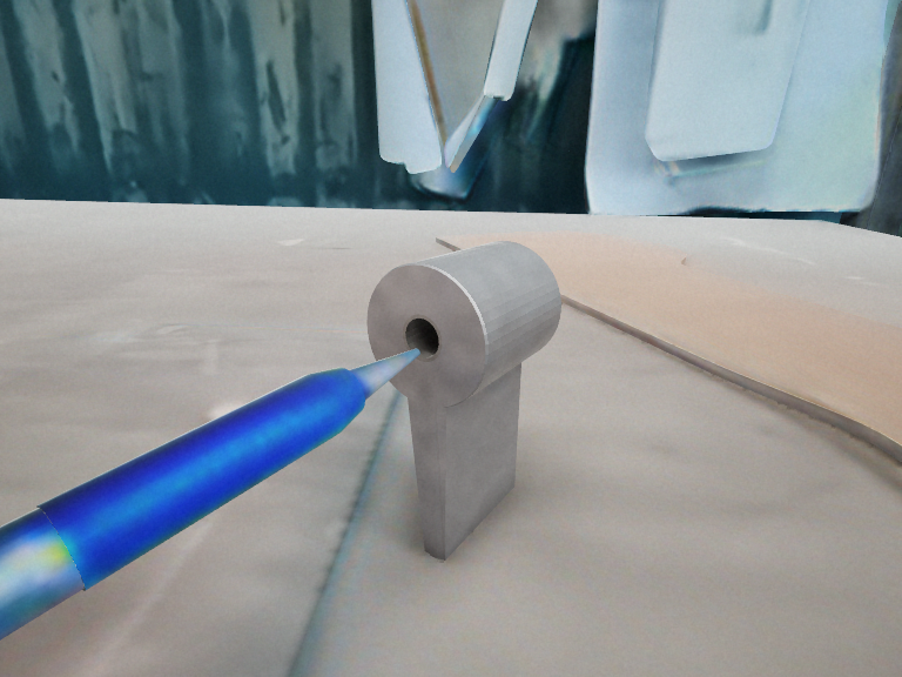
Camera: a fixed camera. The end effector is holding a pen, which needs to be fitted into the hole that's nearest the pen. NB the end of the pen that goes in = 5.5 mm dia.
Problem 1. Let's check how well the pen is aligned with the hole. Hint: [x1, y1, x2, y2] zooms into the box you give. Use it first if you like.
[320, 250, 490, 420]
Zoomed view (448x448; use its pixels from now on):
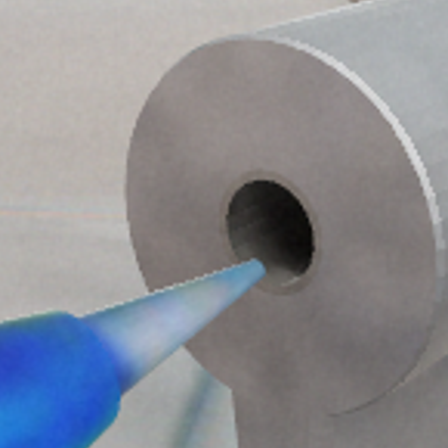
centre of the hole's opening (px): (269, 233)
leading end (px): (257, 269)
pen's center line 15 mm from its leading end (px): (112, 349)
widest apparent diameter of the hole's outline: 109 px
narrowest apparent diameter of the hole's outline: 82 px
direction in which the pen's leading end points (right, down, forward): [0.62, -0.35, 0.71]
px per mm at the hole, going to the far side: 9.7
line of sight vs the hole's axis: 41°
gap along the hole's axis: 2.0 mm
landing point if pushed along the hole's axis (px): (273, 261)
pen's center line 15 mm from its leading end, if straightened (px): (122, 334)
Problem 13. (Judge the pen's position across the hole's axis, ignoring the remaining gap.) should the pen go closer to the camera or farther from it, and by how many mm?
closer to the camera, 0.9 mm
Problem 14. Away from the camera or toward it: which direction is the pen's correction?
Toward the camera.
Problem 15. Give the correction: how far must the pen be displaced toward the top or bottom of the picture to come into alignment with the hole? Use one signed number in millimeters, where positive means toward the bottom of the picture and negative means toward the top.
-2.1 mm
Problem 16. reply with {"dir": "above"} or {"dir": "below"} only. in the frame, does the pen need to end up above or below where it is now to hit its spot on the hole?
{"dir": "above"}
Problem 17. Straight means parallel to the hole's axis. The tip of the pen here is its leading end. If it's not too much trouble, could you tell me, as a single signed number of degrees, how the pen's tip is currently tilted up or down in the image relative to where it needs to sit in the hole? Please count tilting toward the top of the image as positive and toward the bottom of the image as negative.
+3°
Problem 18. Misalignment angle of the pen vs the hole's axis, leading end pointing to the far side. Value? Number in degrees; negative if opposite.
-7
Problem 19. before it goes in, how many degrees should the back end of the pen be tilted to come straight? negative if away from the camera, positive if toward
+7°
